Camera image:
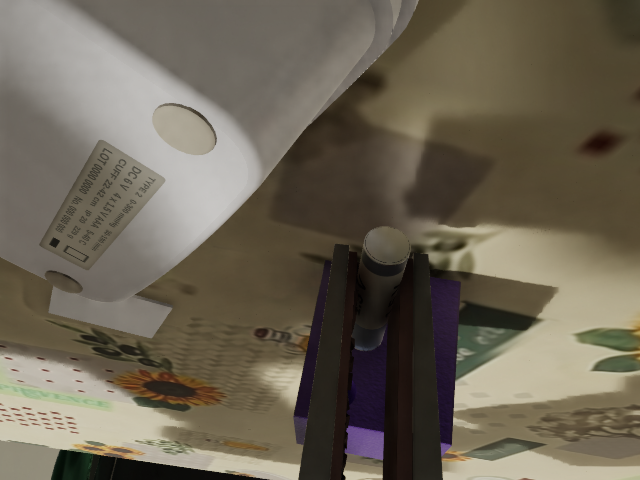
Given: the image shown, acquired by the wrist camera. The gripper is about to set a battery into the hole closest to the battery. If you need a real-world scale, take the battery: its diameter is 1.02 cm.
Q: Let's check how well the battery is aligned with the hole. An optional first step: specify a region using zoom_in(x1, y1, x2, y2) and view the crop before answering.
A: zoom_in(270, 240, 460, 430)
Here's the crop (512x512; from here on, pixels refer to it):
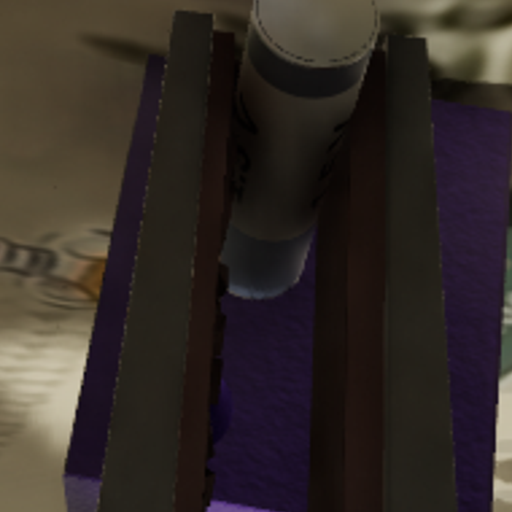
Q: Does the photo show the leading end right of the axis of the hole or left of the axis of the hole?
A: Right
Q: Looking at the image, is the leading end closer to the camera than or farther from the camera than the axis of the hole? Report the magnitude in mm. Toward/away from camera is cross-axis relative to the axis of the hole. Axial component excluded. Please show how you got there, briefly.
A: Leading end at x=252, y=260, hole at x=187, y=406
Gap along the axis ≈ 30.4 mm
Pushed straight in, it lands at x=234, y=357
Its miss has a component of 56.8 px farther from the camera
Scale that way ≈ 8.23 px/mm
Offset = 56.8 / 8.23 = 6.9 mm
So: 6.9 mm farther
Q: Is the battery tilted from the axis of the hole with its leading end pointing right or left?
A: Left
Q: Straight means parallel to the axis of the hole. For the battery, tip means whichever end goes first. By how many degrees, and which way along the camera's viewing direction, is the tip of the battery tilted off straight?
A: 5° toward the camera
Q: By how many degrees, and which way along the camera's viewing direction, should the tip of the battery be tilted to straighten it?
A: 5° away from the camera
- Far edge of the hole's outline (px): x=194, y=361
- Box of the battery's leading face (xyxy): [203, 216, 302, 306]
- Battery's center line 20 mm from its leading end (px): x=278, y=162
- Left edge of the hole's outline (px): x=141, y=398
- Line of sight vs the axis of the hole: 17 degrees
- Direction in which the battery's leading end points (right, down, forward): [-0.05, 0.59, 0.81]
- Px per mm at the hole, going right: 8.5
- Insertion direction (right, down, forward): [-0.01, 0.53, 0.85]
